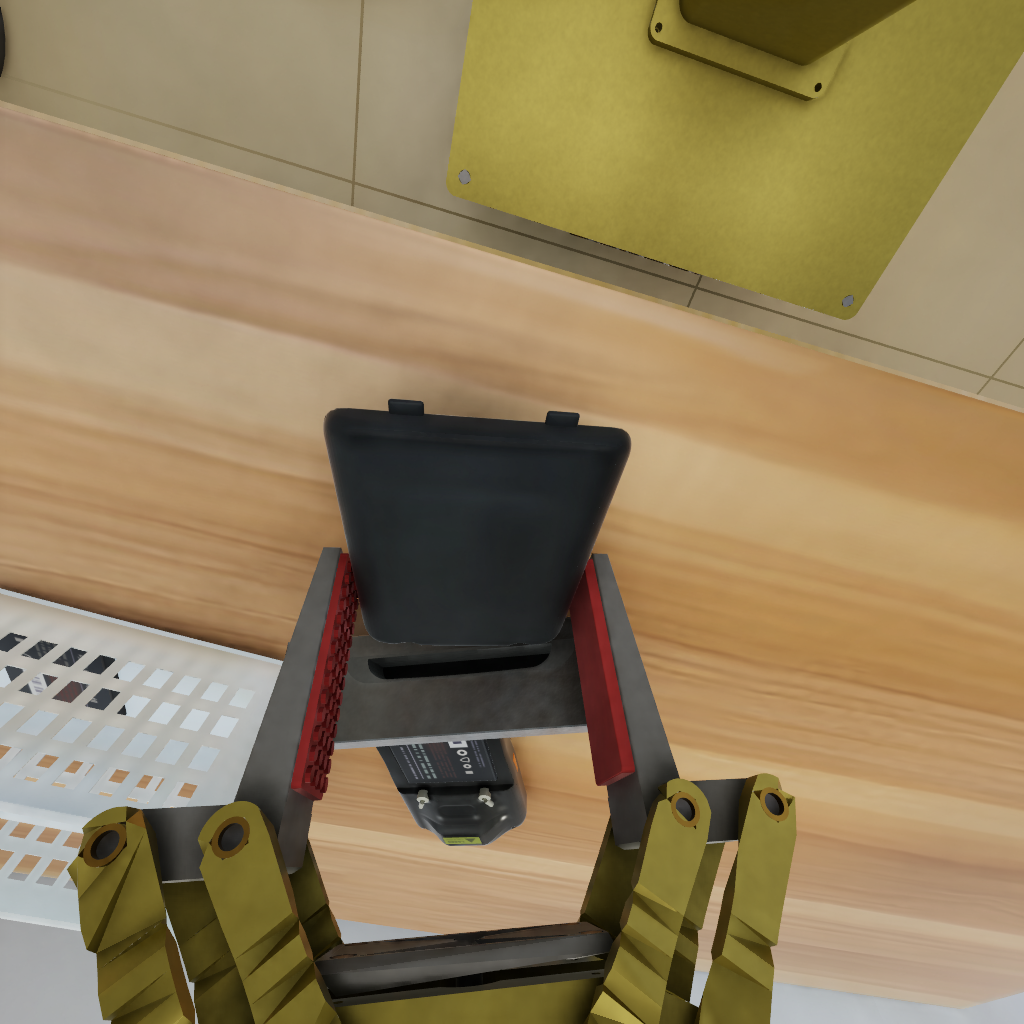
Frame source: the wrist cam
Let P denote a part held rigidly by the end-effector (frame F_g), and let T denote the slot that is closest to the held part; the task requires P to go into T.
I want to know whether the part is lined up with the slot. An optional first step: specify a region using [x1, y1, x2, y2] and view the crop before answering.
[110, 260, 640, 790]
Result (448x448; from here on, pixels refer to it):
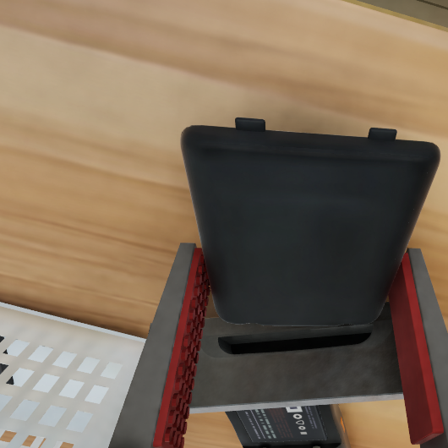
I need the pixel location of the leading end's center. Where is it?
[299, 320]
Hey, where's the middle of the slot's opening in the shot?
[294, 340]
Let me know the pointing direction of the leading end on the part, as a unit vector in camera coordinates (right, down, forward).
[-0.12, 0.70, 0.71]
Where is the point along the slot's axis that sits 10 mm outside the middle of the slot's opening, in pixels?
[288, 334]
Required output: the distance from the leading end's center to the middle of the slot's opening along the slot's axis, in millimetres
9.6
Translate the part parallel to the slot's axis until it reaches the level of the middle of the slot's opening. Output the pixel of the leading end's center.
[304, 326]
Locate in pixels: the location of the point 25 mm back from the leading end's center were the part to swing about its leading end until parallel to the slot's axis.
[283, 301]
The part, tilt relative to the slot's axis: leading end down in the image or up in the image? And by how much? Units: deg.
13.6° down
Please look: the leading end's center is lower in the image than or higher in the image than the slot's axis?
higher
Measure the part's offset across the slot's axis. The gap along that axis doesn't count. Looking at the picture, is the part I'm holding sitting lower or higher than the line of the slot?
higher
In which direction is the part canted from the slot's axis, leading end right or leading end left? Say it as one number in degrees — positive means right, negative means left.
-14.5
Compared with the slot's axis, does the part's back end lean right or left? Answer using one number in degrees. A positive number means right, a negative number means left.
+14.5
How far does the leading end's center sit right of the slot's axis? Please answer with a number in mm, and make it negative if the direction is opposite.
+4.3
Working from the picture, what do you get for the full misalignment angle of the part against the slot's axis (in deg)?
20.1
